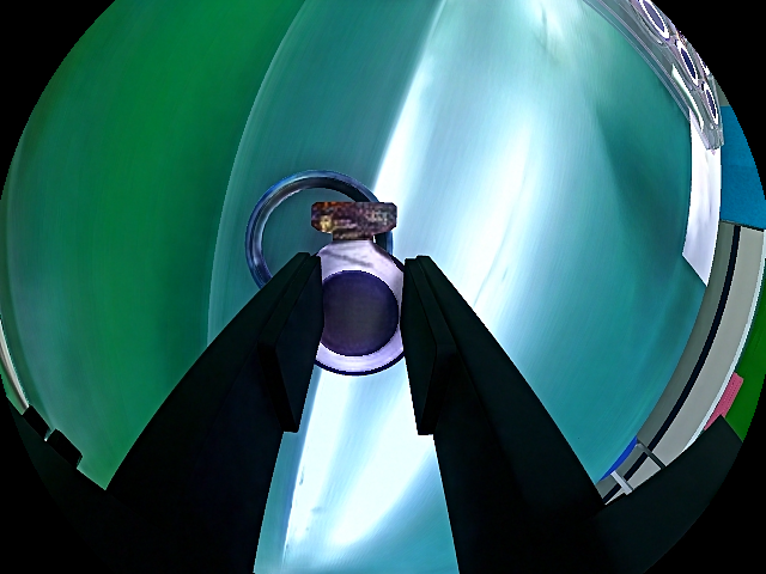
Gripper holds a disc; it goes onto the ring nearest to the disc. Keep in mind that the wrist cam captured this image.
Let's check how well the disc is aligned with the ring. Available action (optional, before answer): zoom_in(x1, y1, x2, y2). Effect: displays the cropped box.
zoom_in(190, 100, 520, 430)
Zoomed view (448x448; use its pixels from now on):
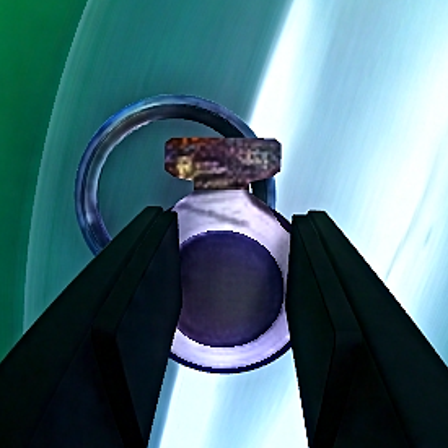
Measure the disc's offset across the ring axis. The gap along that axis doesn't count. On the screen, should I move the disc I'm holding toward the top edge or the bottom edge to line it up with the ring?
top
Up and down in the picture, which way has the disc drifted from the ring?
Down
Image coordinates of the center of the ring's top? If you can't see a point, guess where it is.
(171, 199)
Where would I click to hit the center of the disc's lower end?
(221, 259)
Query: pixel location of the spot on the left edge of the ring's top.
(71, 205)
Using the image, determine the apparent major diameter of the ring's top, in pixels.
205
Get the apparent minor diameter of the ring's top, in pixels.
201
